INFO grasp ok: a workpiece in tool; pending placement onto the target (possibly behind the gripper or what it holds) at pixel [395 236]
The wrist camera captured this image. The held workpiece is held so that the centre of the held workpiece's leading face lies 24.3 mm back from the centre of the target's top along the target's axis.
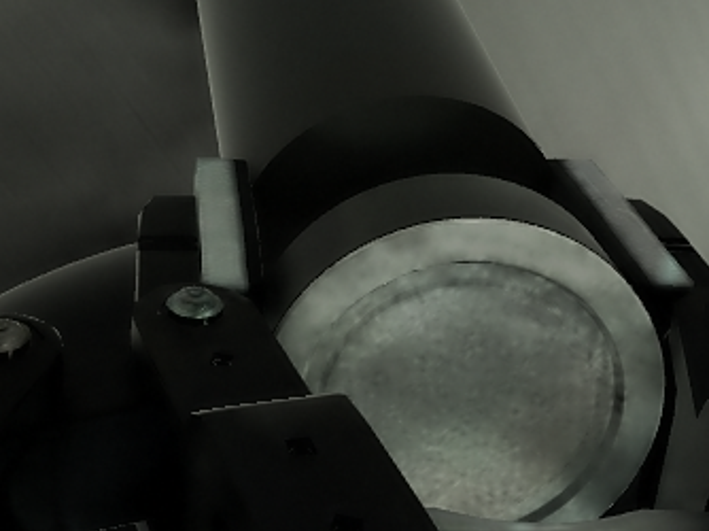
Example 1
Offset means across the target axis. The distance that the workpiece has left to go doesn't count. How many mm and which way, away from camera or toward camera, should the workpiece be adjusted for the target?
2 mm away from the camera.
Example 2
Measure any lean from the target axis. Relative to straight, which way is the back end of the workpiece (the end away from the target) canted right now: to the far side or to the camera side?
Camera side
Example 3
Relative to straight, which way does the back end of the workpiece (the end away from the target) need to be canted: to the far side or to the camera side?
Far side
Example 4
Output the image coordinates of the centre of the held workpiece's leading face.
[434, 348]
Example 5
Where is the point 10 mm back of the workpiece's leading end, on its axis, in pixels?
[452, 394]
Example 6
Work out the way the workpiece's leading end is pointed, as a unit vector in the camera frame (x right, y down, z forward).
[0.01, -0.37, 0.93]
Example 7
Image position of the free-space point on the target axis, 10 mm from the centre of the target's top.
[411, 284]
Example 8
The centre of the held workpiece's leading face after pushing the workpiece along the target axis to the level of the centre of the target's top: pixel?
[393, 222]
